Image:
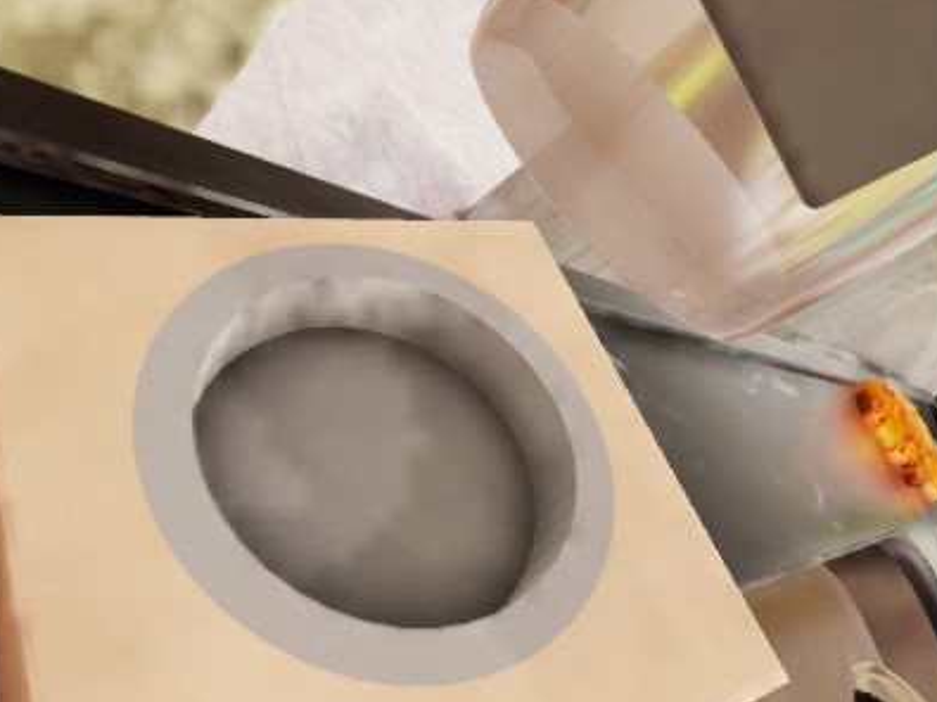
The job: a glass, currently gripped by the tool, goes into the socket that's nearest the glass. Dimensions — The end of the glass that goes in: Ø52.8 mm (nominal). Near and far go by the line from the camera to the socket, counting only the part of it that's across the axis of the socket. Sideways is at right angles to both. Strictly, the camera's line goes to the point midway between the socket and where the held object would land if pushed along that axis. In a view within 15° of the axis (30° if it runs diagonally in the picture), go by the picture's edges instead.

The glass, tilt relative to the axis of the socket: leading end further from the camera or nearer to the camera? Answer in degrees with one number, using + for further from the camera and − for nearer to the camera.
-12
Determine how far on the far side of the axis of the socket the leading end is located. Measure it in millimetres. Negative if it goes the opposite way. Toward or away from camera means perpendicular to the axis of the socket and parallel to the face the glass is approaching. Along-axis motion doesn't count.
26
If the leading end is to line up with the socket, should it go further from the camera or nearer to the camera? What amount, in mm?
nearer, 26 mm
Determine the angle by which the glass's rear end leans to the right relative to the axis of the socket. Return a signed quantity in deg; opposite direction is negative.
11
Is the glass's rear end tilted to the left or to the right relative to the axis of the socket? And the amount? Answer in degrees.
right, 11°
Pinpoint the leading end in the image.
(618,183)
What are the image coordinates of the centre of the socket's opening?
(403,429)
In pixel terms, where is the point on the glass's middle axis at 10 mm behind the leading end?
(681,124)
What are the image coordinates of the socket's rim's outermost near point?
(288,586)
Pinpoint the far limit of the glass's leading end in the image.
(640,137)
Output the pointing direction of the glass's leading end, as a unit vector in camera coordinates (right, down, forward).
[-0.63, 0.53, 0.57]
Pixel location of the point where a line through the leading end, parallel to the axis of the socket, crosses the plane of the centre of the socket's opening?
(502,341)
